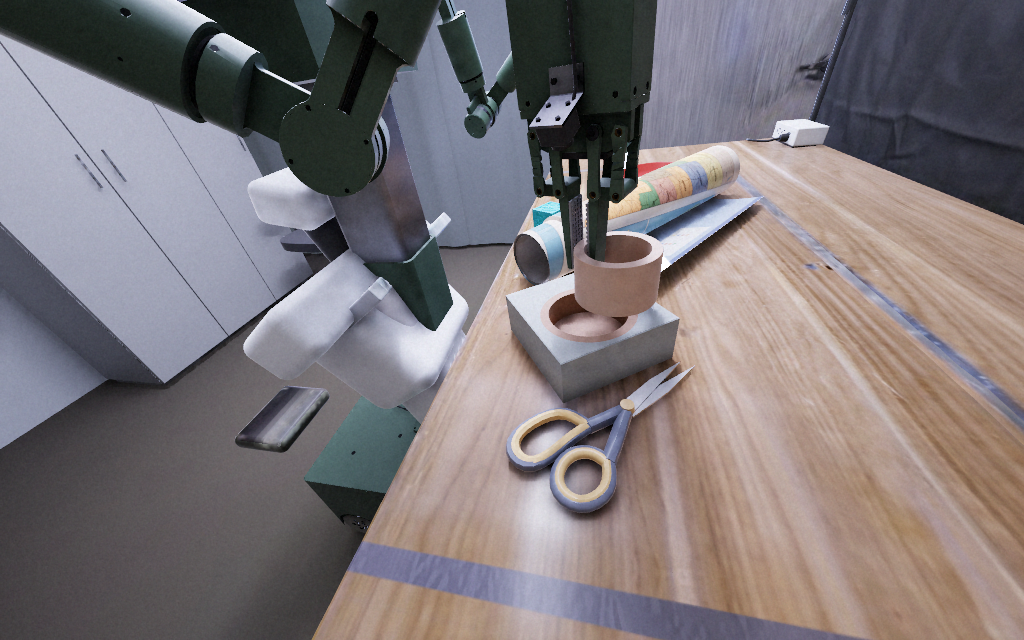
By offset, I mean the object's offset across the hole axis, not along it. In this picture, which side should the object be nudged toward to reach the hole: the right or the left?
It should be nudged toward the left.
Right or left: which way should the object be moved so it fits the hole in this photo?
left
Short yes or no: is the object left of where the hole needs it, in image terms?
No
